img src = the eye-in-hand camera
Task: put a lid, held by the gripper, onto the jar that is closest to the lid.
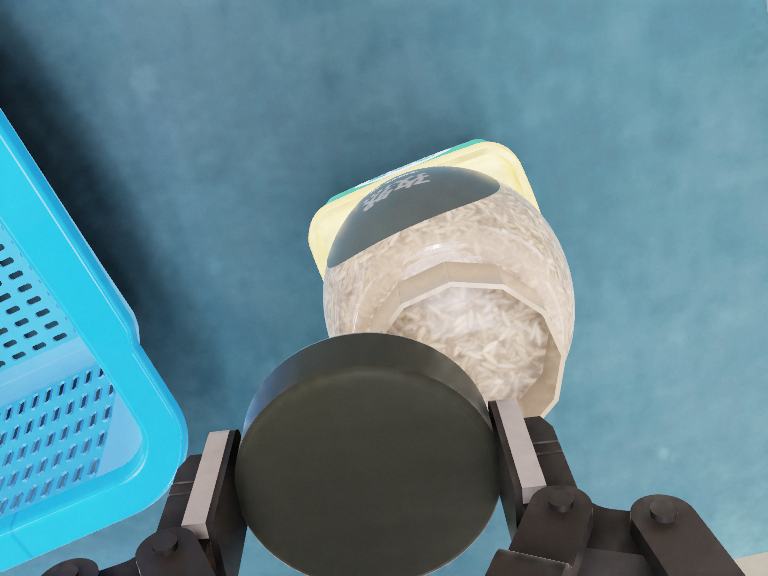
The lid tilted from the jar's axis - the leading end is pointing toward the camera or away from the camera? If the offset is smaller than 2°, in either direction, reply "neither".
neither

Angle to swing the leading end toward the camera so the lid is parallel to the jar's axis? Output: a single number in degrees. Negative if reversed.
-1.5

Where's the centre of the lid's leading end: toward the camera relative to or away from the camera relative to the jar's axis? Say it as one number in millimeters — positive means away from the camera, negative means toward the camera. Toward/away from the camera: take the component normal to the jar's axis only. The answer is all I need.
2.1

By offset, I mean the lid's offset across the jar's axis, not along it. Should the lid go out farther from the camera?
No
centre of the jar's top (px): (466, 373)
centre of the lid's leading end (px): (367, 439)
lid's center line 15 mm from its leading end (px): (368, 475)
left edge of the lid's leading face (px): (247, 455)
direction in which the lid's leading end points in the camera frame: [-0.03, -0.40, 0.91]
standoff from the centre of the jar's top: 23.6 mm
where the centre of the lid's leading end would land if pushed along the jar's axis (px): (366, 393)
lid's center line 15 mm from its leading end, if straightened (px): (368, 473)
